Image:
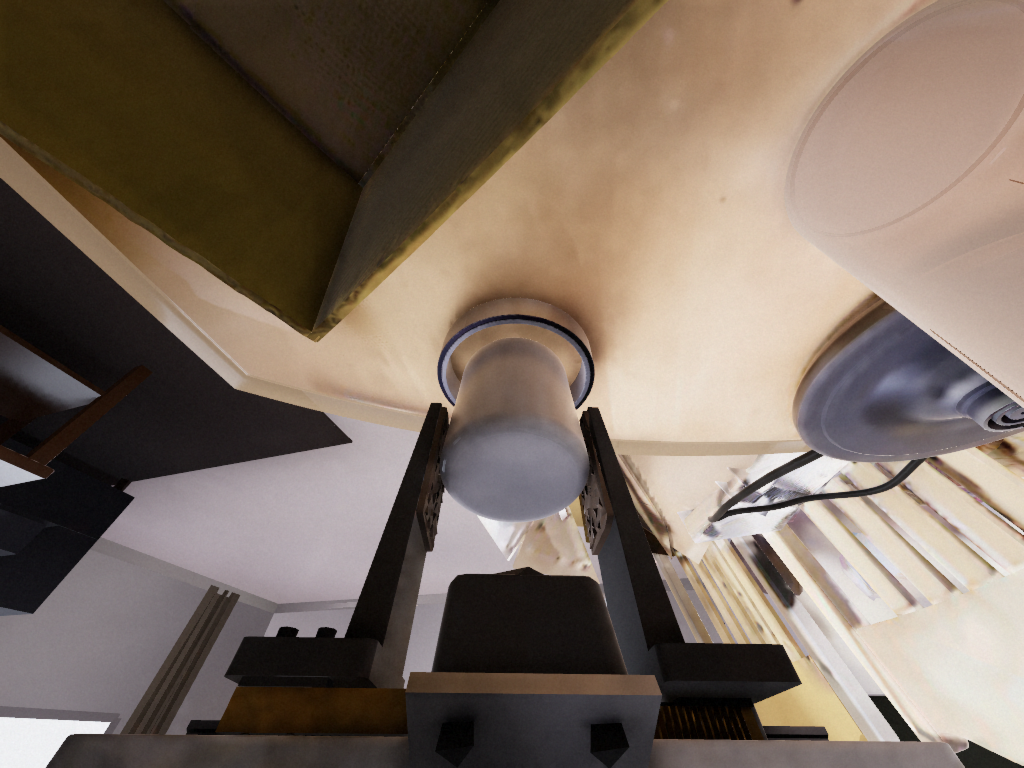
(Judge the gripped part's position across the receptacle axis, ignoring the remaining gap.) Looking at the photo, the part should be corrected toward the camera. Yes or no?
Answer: No
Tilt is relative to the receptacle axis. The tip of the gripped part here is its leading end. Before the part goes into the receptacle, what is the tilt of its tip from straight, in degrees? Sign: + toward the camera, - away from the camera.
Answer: -11°
